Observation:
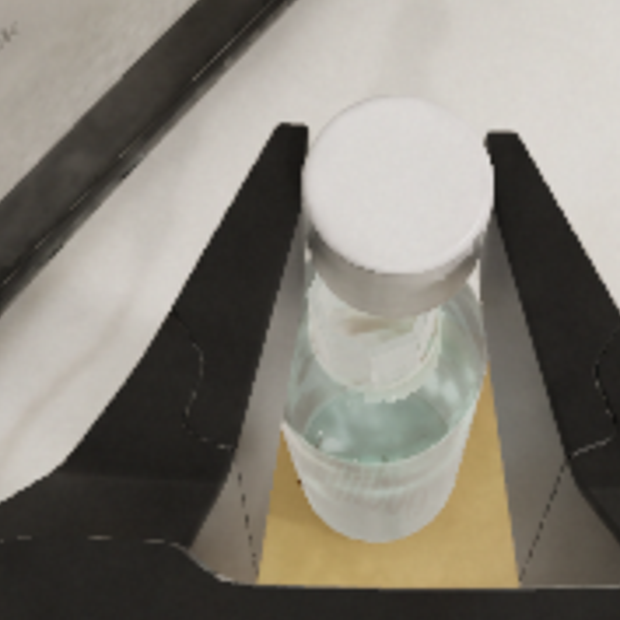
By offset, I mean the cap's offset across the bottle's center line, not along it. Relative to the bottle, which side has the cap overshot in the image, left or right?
Right

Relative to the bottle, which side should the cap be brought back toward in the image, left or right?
Left

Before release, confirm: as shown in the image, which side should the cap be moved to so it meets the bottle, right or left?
Left

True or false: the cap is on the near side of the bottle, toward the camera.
False

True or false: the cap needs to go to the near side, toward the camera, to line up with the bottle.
True

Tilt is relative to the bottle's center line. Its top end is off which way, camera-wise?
Toward the camera.
